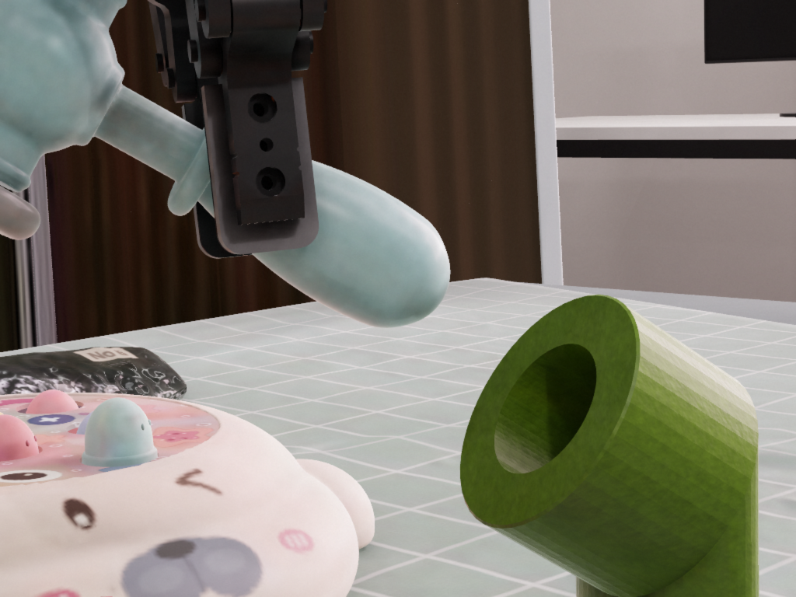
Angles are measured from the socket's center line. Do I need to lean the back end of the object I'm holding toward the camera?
Yes.
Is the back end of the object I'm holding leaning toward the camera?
No.
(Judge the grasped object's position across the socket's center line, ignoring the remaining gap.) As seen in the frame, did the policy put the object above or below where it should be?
Above
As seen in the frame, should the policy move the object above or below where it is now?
Below
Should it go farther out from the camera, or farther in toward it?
Farther in toward the camera, 17.9 mm.
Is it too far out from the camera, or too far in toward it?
Too far out from the camera, 17.9 mm.
